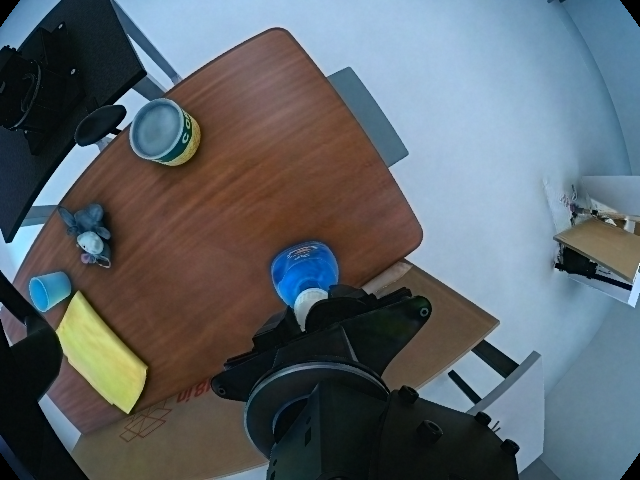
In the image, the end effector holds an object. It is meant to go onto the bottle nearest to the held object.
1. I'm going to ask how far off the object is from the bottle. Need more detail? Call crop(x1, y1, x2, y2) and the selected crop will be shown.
crop(260, 260, 360, 360)
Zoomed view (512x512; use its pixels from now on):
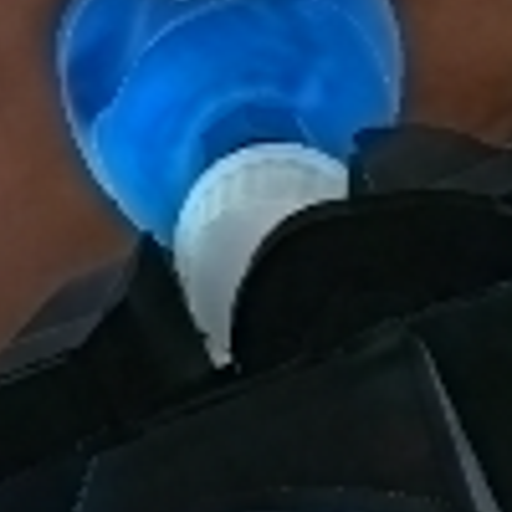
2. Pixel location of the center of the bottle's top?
[266, 191]
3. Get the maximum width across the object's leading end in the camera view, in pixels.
201
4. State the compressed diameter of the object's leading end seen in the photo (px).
193
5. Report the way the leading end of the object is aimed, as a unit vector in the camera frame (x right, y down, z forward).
[0.00, 0.06, 1.00]
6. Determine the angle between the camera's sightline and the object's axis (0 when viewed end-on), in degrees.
11.3
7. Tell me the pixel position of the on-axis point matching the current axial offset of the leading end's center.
[283, 260]
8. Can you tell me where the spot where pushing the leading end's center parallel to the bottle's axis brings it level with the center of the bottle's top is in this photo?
[261, 173]
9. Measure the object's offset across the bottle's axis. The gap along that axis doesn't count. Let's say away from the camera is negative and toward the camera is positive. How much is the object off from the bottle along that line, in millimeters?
+2.9 mm
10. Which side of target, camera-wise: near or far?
Near.
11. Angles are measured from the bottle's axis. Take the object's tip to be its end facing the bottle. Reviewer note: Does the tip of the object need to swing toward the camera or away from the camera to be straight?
The tip needs to swing 12.3° toward the camera.
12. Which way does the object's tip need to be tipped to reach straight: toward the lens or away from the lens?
Toward the lens, by 12.3°.
